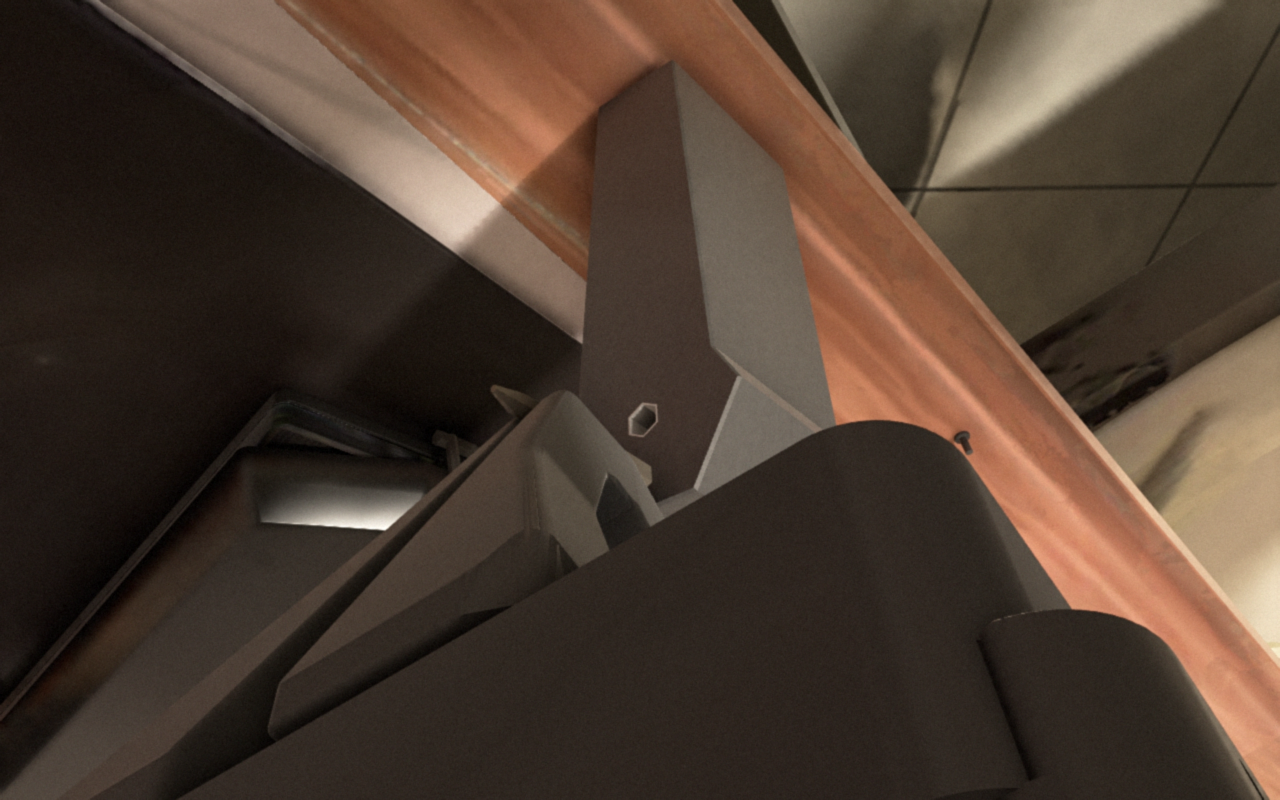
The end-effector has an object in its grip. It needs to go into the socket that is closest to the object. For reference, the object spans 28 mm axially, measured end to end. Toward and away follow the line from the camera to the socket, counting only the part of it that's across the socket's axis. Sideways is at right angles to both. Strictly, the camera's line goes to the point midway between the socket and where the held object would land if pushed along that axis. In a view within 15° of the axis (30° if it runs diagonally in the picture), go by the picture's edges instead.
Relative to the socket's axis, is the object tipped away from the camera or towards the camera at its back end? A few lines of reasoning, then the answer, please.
If it were straight, the object would be seen about 48° from end-on
It's seen about 45° from end-on
Its back end leans 48 - 45 = 3° towards the camera, so its leading end points away from the camera
Final answer: Towards

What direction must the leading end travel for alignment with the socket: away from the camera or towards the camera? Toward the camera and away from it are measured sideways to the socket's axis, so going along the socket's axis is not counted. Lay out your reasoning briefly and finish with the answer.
Leading end at (639,479), socket at (642,419)
Gap along the axis ≈ 3.0 mm
Pushed straight in, it lands at (654,487)
Its miss has a component of 46.0 px towards the camera
Scale that way ≈ 4.95 px/mm
Offset = 46.0 / 4.95 = 9.3 mm
Final answer: Away

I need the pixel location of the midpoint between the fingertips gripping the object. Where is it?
(571,441)

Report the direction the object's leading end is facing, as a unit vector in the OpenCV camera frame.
[0.60, 0.42, 0.68]
